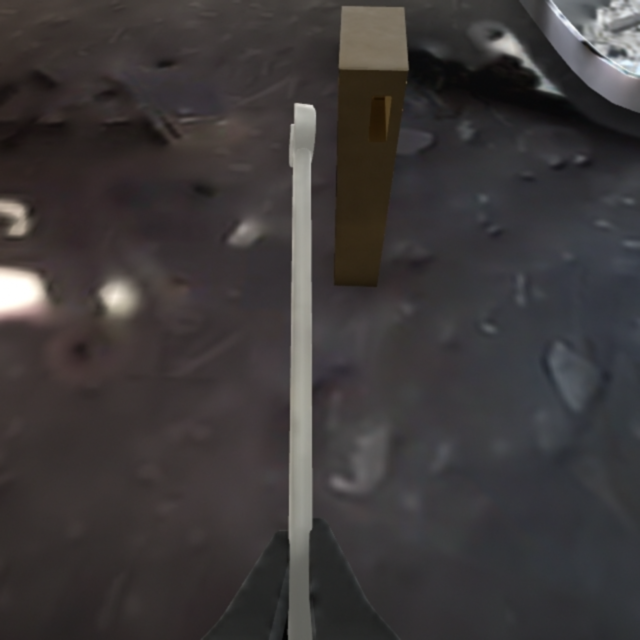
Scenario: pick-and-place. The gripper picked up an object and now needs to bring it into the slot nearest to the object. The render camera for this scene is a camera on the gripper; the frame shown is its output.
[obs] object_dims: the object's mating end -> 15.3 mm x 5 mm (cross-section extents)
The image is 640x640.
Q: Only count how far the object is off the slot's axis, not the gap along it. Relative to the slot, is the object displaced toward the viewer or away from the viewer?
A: Toward the viewer
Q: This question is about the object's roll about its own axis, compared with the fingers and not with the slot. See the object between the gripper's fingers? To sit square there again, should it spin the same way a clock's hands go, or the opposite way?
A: It should spin the opposite way to a clock's hands, by 10°.
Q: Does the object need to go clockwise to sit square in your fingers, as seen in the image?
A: No
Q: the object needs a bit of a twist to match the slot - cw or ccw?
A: ccw
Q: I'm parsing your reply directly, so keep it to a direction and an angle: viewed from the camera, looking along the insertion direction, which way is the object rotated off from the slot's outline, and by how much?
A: clockwise 11°
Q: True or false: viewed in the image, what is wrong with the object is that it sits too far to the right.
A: False
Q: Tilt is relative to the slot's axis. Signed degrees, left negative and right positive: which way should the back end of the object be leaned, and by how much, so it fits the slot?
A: -3°
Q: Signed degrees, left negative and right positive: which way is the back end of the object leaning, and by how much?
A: +3°
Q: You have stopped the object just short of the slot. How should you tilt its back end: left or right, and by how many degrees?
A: Left, 3°
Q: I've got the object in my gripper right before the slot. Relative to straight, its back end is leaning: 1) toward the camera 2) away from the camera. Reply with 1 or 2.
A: 2
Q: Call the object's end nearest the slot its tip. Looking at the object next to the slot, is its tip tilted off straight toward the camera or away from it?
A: Its tip is tilted off toward the camera.
